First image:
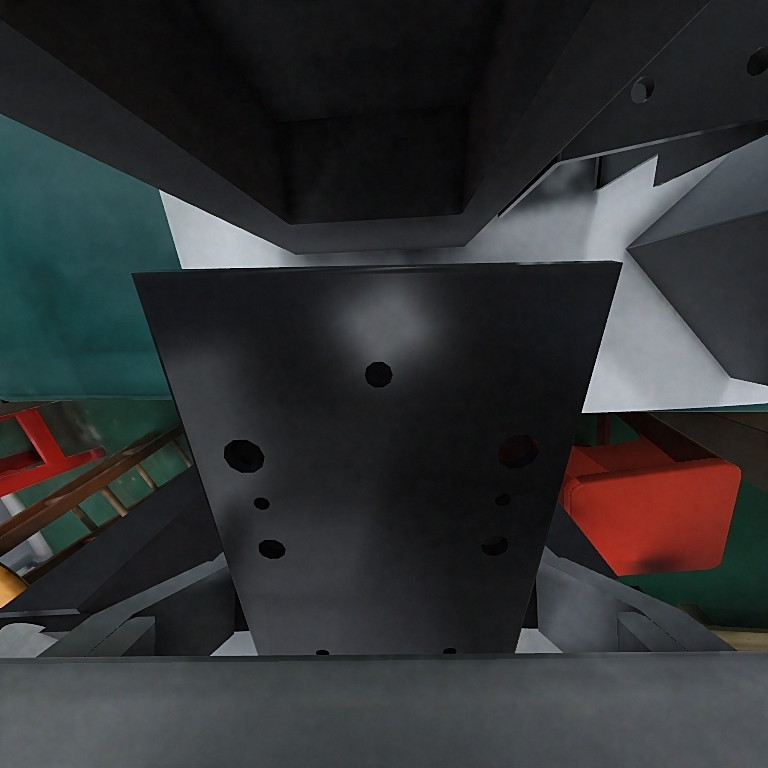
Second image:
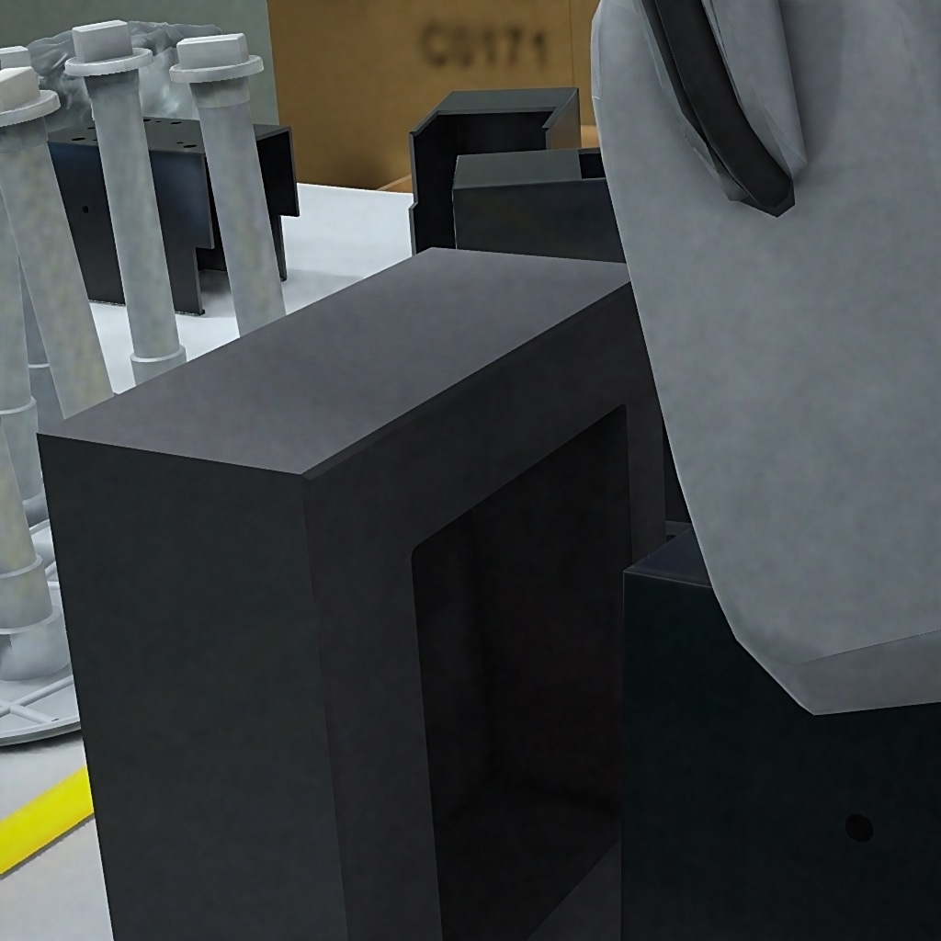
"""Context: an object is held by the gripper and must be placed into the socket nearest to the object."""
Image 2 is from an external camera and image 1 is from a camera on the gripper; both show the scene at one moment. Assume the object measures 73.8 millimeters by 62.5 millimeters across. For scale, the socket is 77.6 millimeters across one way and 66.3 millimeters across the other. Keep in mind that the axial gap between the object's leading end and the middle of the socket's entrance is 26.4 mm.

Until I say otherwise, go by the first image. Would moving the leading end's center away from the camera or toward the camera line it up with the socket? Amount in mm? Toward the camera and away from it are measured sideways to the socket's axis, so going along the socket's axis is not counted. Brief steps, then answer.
The first image: leading end at [379, 286], socket at [350, 159]
The second image: leading end at [710, 734], socket at [541, 699]
Let g be the gap along the axis, d the offset away from the first image's camera, and s the offset to the right in the first image
s ≈ 5.8 mm
In the first image it looks 24.8 mm out along the axis: 0.9 g + 0.43 d - 0.02 s = 24.8
In the second image it looks 0.0 mm across the axis (down is positive): 0.92 d - 0.39 s = 0.0
Solving: g = 26.5 mm, d = 2.5 mm
So: 2.5 mm toward

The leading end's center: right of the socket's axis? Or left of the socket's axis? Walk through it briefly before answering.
Leading end at [379, 286], socket at [350, 159]
Gap along the axis ≈ 26.4 mm
Pushed straight in, it lands at [376, 165]
Its miss has a component of 25.2 px right
Scale that way ≈ 4.32 px/mm
Offset = 25.2 / 4.32 = 5.8 mm
So: Right

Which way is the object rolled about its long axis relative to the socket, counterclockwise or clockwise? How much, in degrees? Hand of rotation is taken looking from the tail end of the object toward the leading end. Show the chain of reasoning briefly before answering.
Across its leading end, its midline runs from [265, 288] to [494, 284]
Matched to the socket, that would run from [270, 289] to [499, 283]
So it's rolled about 5° clockwise
So: 5° clockwise

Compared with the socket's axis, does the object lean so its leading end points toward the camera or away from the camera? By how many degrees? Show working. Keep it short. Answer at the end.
If it were straight, the object would be seen about 85° from end-on
It's seen about 86° from end-on
Its tail end leans 86 - 85 = 1° away from the camera, so its leading end points toward the camera
So: 1° toward

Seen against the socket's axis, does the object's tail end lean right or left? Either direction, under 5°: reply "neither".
neither
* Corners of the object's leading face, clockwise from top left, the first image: [122, 268], [630, 258], [455, 291], [307, 294]
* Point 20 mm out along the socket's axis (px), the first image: [356, 258]
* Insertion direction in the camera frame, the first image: [-0.03, -0.95, -0.31]
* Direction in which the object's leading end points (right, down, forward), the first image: [-0.02, -0.95, -0.32]
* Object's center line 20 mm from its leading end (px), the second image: [834, 762]
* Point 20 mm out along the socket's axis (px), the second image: [656, 723]
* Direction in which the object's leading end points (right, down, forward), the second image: [-0.86, -0.14, 0.50]
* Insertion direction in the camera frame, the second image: [-0.86, -0.13, 0.50]
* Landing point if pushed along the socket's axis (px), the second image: [558, 702]

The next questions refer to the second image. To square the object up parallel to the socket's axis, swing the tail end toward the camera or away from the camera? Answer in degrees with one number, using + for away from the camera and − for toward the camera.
0
